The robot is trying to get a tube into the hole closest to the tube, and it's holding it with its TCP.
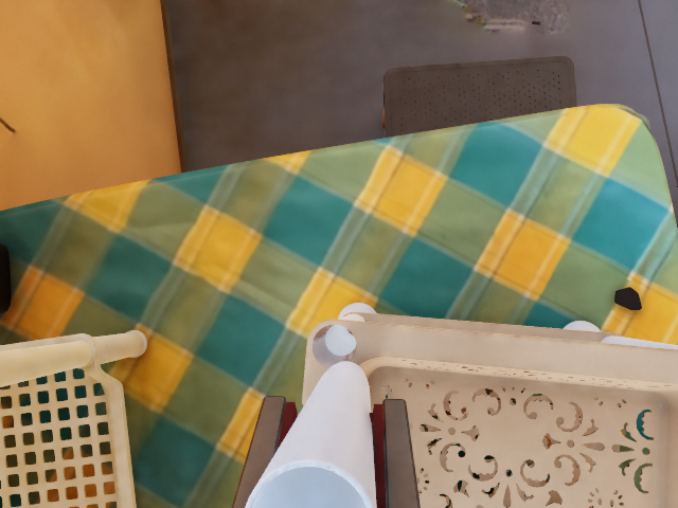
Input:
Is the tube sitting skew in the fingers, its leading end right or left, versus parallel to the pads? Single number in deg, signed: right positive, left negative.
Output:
0

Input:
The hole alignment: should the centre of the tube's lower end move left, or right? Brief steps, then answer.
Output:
Leading end at (345, 382), hole at (334, 346)
Gap along the axis ≈ 2.9 mm
Pushed straight in, it lands at (346, 381)
Its miss has a component of 12.0 px right
Scale that way ≈ 2.74 px/mm
Offset = 12.0 / 2.74 = 4.4 mm
Answer: Left

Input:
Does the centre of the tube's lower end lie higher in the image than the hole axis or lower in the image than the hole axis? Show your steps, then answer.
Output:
Leading end at (345, 382), hole at (334, 346)
Gap along the axis ≈ 2.9 mm
Pushed straight in, it lands at (346, 381)
Its miss has a component of 34.0 px down in the image
Scale that way ≈ 2.78 px/mm
Offset = 34.0 / 2.78 = 12.2 mm
Answer: Lower
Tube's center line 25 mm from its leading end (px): (342, 395)
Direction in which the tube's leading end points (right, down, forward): [0.05, 0.08, 1.00]
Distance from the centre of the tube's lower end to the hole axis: 13.0 mm
